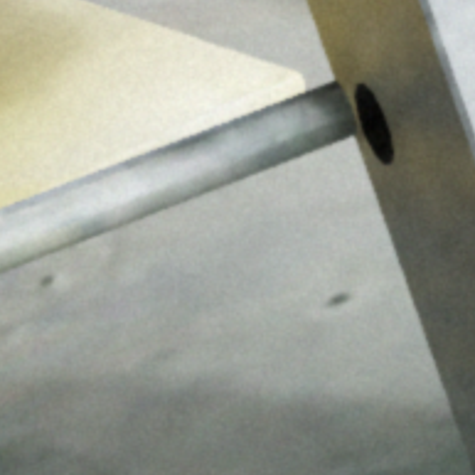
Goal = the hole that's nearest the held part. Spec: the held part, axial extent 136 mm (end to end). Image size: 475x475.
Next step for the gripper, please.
Move the held part 2.5 mm down in the image and 1.7 mm toward the camera. Then slide it straight in.
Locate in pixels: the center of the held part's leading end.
[344, 108]
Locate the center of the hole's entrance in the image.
[373, 124]
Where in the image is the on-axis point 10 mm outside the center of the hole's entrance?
[278, 159]
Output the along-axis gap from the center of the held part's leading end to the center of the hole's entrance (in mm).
1.7
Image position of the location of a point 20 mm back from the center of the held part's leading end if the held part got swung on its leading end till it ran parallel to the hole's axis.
[151, 179]
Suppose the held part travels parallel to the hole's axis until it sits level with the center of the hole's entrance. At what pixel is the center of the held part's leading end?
[360, 102]
